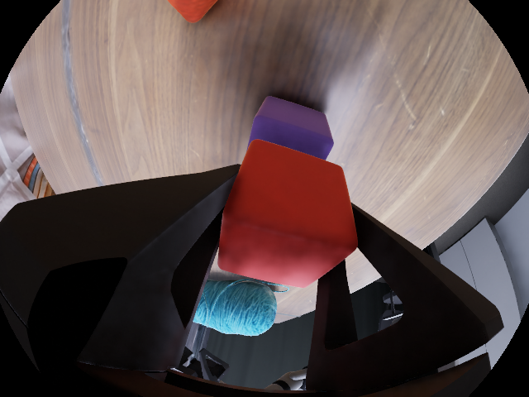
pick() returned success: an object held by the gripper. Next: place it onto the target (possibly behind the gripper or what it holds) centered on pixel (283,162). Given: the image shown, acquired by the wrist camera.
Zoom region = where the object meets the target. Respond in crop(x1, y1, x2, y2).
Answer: crop(140, 50, 400, 310)
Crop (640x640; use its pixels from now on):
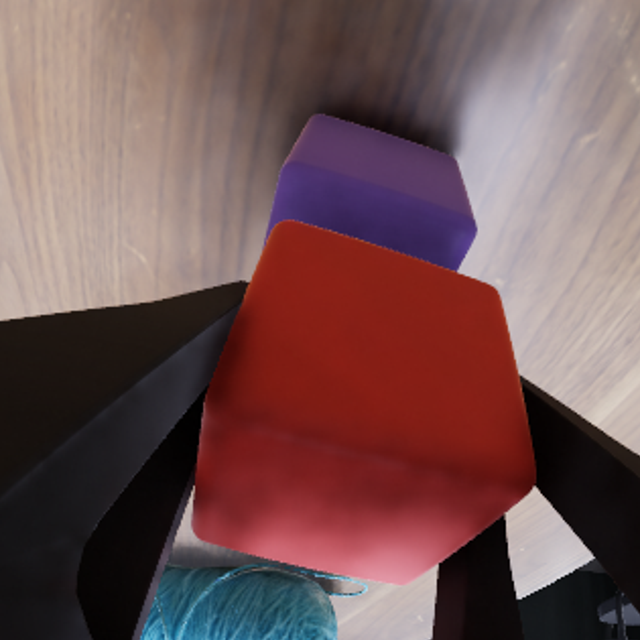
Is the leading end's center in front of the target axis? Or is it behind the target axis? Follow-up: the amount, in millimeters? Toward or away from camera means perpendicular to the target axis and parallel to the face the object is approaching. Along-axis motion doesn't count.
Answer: behind, 2.6 mm
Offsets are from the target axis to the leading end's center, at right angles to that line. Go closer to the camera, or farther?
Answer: Closer.
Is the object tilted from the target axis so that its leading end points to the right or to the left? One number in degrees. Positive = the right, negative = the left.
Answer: -0.5
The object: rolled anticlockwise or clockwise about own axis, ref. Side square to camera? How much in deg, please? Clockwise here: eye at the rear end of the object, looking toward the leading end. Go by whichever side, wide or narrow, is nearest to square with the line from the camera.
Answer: clockwise, 13.8 degrees
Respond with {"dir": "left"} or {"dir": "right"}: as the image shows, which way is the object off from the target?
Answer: {"dir": "right"}
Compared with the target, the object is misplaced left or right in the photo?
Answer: Right
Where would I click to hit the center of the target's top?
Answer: (354, 277)
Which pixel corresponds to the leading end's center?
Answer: (359, 330)
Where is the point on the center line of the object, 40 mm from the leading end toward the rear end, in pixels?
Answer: (337, 517)
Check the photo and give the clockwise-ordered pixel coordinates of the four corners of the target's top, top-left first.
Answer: (282, 166), (480, 230), (407, 365), (248, 319)
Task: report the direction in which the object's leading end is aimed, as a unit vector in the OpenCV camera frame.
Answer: [0.15, -0.71, 0.69]
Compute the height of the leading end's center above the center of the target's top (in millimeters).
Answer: 14.1 mm
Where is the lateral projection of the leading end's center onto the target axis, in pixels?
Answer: (348, 318)
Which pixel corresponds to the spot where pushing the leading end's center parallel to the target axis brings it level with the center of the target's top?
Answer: (363, 288)
